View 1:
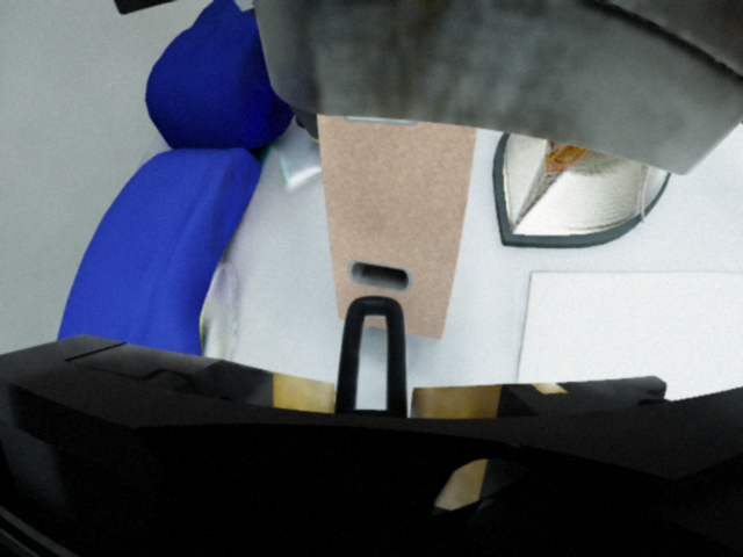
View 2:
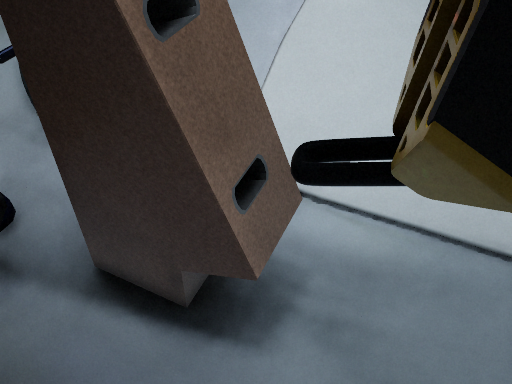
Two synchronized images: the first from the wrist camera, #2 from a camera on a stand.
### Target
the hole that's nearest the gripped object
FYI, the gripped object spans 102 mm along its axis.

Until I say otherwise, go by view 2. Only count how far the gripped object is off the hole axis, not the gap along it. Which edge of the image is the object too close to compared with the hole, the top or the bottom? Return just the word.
top
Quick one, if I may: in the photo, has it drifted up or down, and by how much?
Up, 6.9 mm
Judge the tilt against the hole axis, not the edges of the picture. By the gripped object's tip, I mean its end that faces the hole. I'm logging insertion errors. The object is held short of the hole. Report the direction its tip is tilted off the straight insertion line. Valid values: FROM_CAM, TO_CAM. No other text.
TO_CAM
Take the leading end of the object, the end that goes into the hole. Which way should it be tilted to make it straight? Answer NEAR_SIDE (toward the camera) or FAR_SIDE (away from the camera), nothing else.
FAR_SIDE
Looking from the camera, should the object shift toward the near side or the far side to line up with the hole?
Far side
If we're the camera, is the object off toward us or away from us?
toward us
